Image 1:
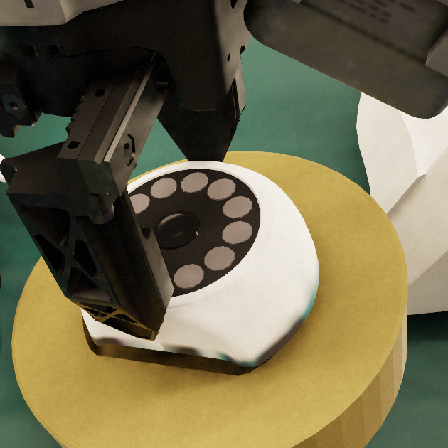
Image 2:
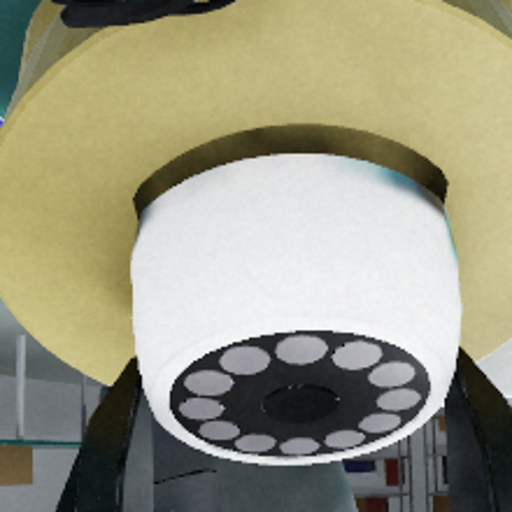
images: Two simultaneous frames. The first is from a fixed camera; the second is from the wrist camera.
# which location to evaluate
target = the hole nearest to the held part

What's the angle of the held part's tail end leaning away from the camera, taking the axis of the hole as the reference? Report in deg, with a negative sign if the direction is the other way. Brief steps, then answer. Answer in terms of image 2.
If it were straight, the held part would be seen about 52° from end-on
It's seen about 52° from end-on
Its tail end leans 52 - 52 = 0°
Final answer: 0

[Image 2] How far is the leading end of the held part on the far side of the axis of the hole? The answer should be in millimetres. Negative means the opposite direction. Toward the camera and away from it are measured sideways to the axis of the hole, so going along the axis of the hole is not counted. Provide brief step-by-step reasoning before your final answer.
Image 2: leading end at (292, 292), hole at (293, 272)
Image 1: leading end at (197, 285), hole at (192, 289)
Let g be the gap along the axis, d the offset away from image 2's camera, and s the offset to the right in image 2
s ≈ -0.5 mm
In image 2 it looks 4.4 mm out along the axis: 0.77 g + 0.64 d = 4.4
In image 1 it looks 0.7 mm out along the axis: 0.66 g - 0.39 d + 0.64 s = 0.7
Solving: g = 3.3 mm, d = 2.9 mm
Final answer: 2.9

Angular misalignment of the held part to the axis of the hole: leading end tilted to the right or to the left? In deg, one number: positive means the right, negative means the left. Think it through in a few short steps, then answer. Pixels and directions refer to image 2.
Leading end at (292, 292)
20 mm back along its center line: (297, 367)
If it were straight, that would be at (299, 367)
The difference has a component of 1.4 px to the left
At about 4.78 px/mm, that's 1.4 / 4.78 = 0.3 mm
Its tail end leans asin(0.3 / 20) = 1° that way, so its leading end points to the right
Final answer: 1

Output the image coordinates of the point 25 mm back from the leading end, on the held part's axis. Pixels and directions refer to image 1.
(178, 237)

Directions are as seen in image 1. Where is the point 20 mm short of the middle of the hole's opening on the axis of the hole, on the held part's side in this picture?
(177, 252)

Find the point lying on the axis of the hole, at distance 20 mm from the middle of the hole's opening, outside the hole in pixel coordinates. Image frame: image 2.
(299, 345)

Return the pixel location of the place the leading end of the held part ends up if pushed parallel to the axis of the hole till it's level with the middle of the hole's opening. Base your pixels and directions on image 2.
(291, 281)

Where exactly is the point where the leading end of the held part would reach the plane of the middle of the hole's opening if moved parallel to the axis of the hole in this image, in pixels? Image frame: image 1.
(199, 291)
